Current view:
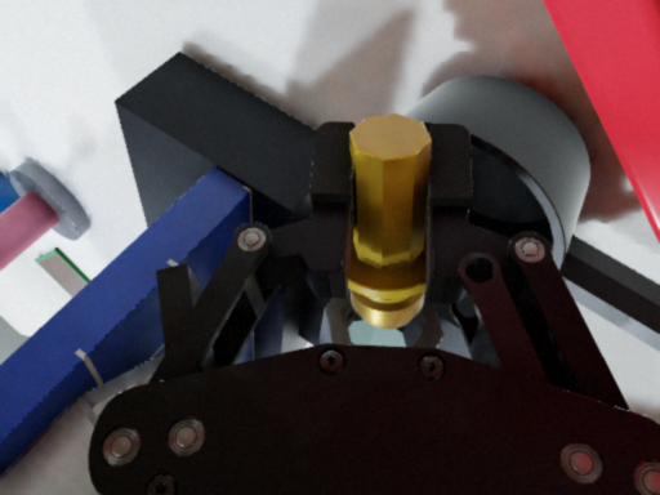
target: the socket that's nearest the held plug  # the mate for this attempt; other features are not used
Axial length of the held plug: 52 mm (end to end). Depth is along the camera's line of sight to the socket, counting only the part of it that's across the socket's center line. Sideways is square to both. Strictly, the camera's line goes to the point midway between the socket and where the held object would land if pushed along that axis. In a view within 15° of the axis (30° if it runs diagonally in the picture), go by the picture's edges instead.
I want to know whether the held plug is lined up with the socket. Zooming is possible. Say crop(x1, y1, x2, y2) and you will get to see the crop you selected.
crop(210, 70, 570, 430)
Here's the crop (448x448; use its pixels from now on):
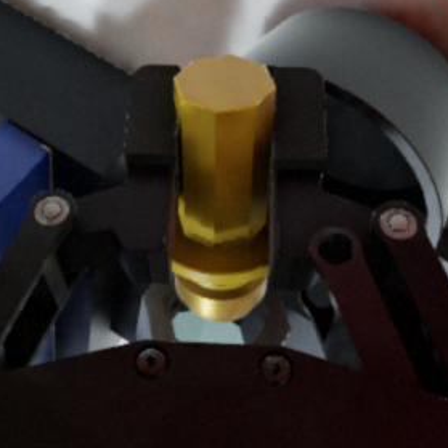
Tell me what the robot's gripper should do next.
Swing the held plug's rear end 12° to the right and 9° toward the viewer, pivoting on its leading end. Shift the held plug 1 mm to the right and 2 mm toward the viewer. Then slide it straight in.
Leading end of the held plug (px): [220, 294]
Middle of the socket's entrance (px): [217, 311]
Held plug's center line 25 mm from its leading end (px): [221, 205]
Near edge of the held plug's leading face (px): [207, 323]
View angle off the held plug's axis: 40°
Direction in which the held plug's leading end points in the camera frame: [0.05, 0.71, 0.70]
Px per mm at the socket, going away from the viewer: 4.3
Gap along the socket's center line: 4 mm
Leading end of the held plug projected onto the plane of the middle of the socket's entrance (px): [217, 302]
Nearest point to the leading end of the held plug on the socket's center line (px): [220, 303]
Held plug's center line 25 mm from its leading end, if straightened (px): [244, 230]
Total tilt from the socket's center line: 15°
